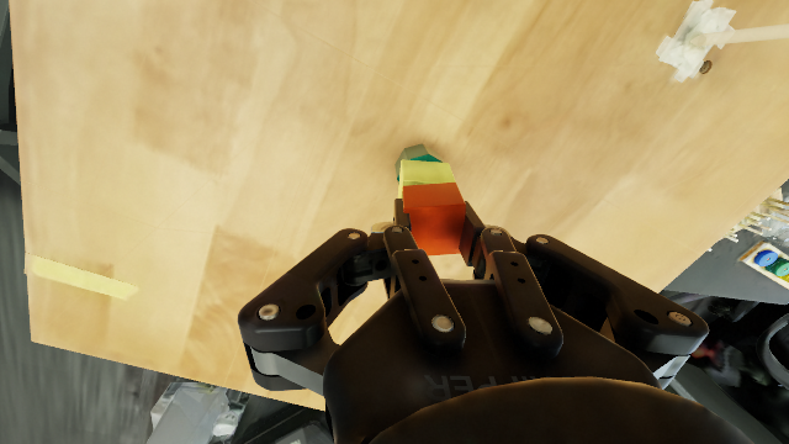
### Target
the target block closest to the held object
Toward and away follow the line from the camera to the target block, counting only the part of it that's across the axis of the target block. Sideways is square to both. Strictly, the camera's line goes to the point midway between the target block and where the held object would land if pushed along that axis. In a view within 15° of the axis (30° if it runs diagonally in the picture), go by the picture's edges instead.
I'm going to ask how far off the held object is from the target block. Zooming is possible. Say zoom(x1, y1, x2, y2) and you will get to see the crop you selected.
zoom(370, 150, 500, 280)
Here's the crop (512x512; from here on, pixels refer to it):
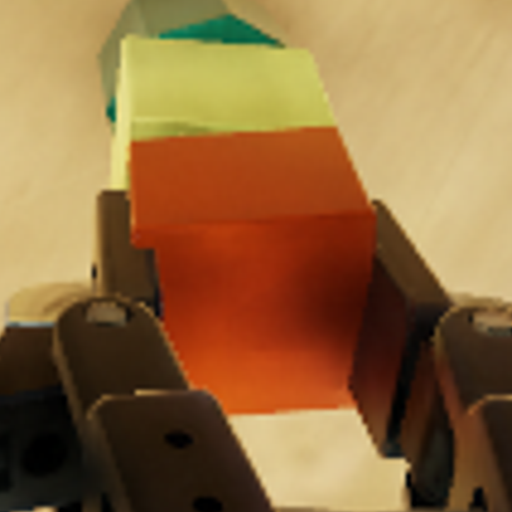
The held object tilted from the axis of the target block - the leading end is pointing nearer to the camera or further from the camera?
nearer
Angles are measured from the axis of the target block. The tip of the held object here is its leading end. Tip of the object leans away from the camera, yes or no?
No
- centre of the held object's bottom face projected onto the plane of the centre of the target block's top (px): (227, 207)
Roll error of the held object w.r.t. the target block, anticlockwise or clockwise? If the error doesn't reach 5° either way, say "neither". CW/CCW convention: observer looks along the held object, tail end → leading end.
anticlockwise
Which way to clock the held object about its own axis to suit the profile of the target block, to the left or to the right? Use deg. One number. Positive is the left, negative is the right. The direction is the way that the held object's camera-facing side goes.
-9
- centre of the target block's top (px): (225, 206)
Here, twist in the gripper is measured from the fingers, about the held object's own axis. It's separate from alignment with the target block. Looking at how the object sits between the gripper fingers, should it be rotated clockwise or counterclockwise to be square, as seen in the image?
Clockwise
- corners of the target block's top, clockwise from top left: (130, 116), (343, 131), (313, 290), (113, 278)
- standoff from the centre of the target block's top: 6 mm
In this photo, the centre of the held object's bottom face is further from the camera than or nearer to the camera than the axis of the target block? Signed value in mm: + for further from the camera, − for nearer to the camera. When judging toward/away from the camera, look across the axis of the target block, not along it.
0
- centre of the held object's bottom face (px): (233, 222)
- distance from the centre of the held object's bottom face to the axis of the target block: 0 mm
